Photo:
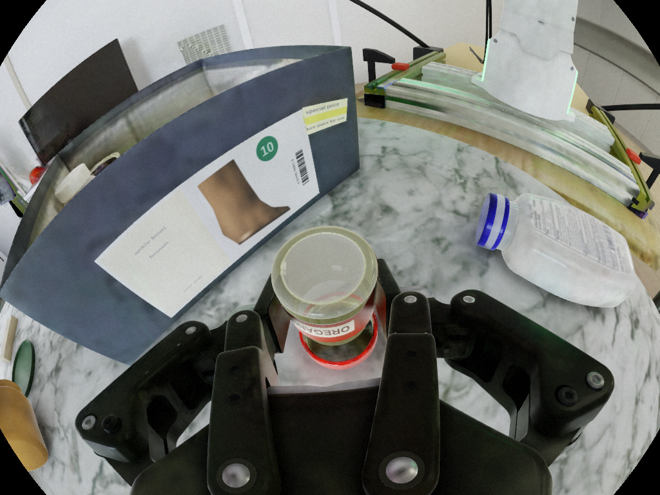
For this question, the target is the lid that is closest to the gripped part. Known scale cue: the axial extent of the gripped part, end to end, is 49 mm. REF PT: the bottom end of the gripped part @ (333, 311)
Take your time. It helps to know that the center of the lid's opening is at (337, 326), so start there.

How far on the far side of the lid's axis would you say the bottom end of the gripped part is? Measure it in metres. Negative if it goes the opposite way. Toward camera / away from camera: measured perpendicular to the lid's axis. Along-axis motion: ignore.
0.0091

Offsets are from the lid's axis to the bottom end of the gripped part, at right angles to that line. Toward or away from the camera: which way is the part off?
Away from the camera

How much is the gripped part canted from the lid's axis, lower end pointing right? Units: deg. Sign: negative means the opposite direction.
-1

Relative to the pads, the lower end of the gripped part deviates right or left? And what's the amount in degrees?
0°
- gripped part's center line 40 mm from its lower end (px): (324, 275)
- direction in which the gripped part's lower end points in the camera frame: [0.10, 0.59, 0.80]
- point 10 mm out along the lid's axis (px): (335, 320)
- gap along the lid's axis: 0.0010 m
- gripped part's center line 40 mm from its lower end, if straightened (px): (322, 275)
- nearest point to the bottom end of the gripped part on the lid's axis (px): (337, 325)
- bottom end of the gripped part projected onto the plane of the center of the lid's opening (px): (333, 311)
